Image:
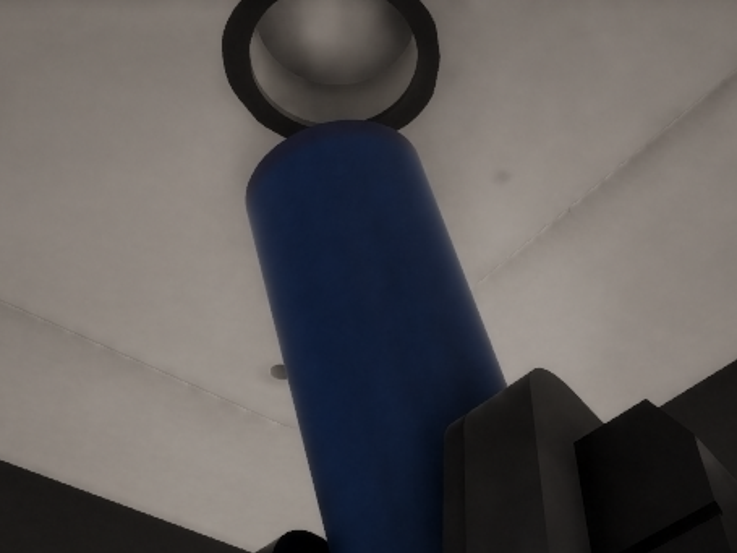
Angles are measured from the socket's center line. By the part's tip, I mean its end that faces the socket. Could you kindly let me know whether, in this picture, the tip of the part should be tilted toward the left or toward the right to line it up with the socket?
The tip should be tilted toward the right.

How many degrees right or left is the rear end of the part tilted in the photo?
14° right.

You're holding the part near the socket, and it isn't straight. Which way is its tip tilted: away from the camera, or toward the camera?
toward

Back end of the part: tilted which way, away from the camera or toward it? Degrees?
Away from the camera, 3°
